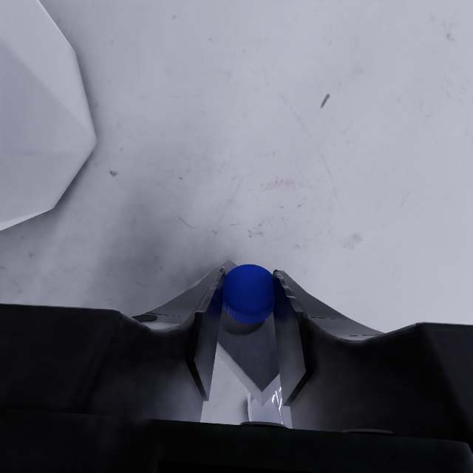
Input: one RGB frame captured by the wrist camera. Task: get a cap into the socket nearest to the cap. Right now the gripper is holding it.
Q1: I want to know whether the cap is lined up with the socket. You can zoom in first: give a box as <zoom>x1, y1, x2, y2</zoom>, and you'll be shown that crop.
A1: <zoom>200, 240, 340, 380</zoom>
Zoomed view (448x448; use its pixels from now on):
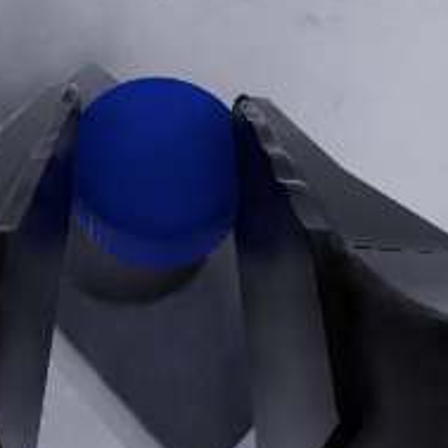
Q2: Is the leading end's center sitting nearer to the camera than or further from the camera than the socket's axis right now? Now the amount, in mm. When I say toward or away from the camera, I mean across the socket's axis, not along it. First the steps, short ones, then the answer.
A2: Leading end at [156, 183], socket at [130, 226]
Gap along the axis ≈ 23.7 mm
Pushed straight in, it lands at [161, 255]
Its miss has a component of 31.8 px nearer to the camera
Scale that way ≈ 4.48 px/mm
Offset = 31.8 / 4.48 = 7.1 mm
Final answer: Nearer, 7.1 mm
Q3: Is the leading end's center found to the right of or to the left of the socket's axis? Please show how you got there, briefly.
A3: Leading end at [156, 183], socket at [130, 226]
Gap along the axis ≈ 23.7 mm
Pushed straight in, it lands at [161, 255]
Its miss has a component of 28.3 px to the right
Scale that way ≈ 5.03 px/mm
Offset = 28.3 / 5.03 = 5.6 mm
Final answer: Right
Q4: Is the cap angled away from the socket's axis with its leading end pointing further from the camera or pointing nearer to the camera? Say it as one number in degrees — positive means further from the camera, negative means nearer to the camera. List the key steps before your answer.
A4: If it were straight, the cap would be seen about 35° from end-on
It's seen about 27° from end-on
Its back end leans 35 - 27 = 8° nearer to the camera, so its leading end points further from the camera
Final answer: 8
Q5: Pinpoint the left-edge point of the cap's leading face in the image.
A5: [69, 189]
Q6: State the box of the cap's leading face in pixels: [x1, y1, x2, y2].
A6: [69, 109, 243, 269]
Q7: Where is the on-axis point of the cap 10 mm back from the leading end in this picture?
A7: [158, 155]
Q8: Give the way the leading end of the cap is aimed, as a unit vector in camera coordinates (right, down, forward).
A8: [0.00, 0.65, 0.76]
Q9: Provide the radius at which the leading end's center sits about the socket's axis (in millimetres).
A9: 9.1 mm
